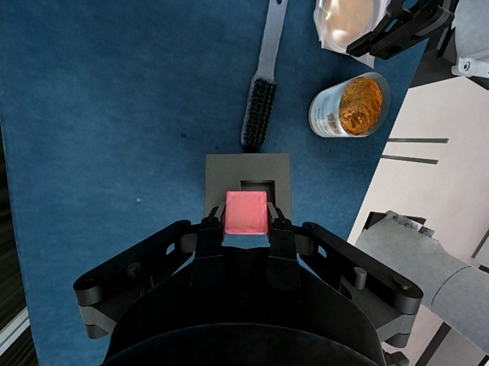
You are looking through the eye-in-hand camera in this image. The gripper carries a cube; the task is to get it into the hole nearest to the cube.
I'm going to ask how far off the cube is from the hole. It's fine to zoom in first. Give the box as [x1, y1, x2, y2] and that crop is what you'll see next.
[180, 150, 330, 300]
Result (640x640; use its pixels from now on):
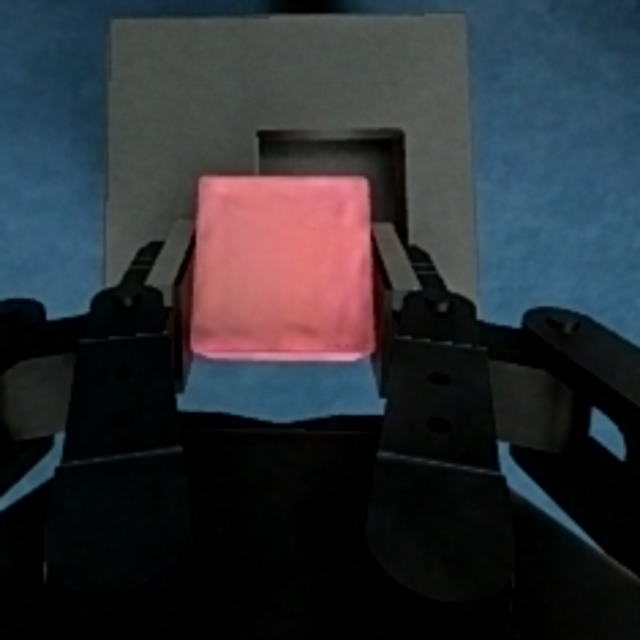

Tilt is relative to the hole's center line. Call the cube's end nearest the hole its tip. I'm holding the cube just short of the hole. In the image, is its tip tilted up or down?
Down

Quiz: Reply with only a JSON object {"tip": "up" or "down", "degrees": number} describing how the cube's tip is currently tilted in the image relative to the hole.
{"tip": "down", "degrees": 13}

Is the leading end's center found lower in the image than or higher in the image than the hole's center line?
Lower

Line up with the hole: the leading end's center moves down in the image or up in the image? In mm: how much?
20.7 mm up

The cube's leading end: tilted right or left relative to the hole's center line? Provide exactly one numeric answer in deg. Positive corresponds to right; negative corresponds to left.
-1

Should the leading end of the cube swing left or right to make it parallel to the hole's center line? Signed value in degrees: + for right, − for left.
1

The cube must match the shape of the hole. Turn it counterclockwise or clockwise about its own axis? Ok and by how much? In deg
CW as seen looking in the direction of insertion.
1° counterclockwise

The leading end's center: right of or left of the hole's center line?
Left

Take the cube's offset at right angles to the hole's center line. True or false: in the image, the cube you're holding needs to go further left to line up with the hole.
False
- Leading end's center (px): (282, 285)
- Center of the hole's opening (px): (330, 204)
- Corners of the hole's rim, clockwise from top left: (254, 130), (404, 128), (410, 280), (255, 281)
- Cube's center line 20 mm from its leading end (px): (282, 272)
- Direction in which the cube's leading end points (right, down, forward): [0.01, 0.35, 0.94]
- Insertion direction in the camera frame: [0.03, 0.13, 0.99]
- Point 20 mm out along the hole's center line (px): (335, 201)

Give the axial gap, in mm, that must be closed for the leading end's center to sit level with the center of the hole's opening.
Can't tell exactly when looking along the axis: roughly 0 to 10 mm. A side view would settle it.
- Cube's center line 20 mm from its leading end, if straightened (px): (281, 293)
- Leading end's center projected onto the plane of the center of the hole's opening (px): (283, 283)
